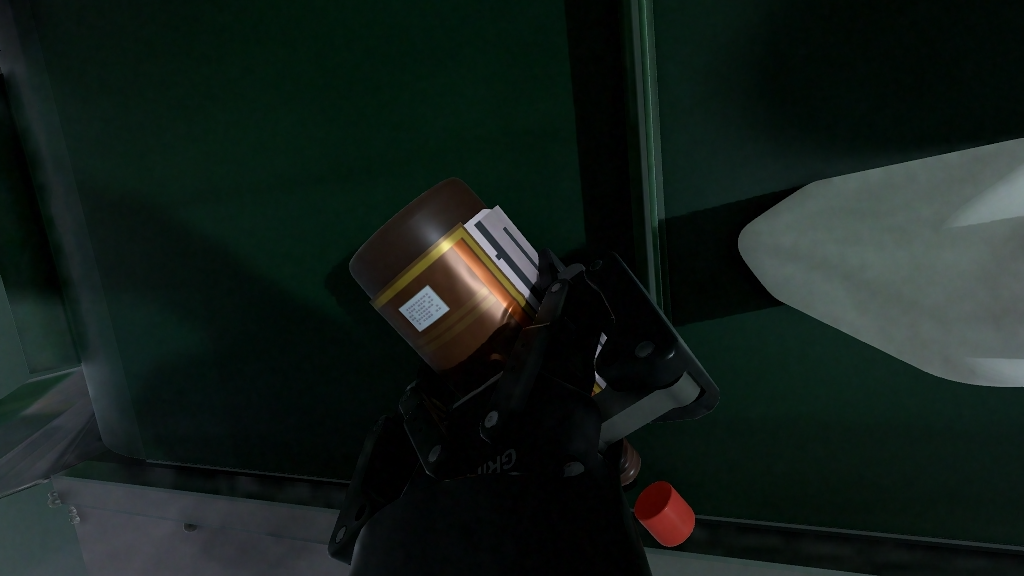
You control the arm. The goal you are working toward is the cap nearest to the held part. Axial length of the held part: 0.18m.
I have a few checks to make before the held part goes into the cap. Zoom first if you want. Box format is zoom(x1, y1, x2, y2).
zoom(560, 410, 720, 570)
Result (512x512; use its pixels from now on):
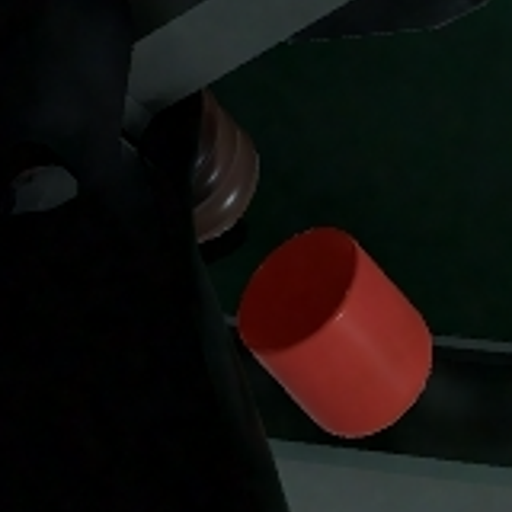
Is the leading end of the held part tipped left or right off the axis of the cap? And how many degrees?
0 degrees
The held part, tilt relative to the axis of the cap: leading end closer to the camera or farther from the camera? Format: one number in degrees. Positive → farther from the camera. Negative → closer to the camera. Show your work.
If it were straight, the held part would be seen about 64° from end-on
It's seen about 50° from end-on
Its back end leans 64 - 50 = 14° closer to the camera, so its leading end points farther from the camera
Final answer: 14
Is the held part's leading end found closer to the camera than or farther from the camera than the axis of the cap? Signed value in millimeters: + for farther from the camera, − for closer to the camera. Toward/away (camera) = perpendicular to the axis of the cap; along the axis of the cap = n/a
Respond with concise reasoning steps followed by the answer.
Leading end at [203, 187], cap at [295, 287]
Gap along the axis ≈ 28.3 mm
Pushed straight in, it lands at [314, 311]
Its miss has a component of 30.2 px closer to the camera
Scale that way ≈ 3.44 px/mm
Offset = 30.2 / 3.44 = 8.8 mm
Final answer: -8.8
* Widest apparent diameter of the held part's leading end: 133 px
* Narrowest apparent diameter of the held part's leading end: 96 px
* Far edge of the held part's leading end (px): [173, 153]
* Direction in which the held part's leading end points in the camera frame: [0.64, 0.74, 0.19]
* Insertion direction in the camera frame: [0.67, 0.74, -0.06]
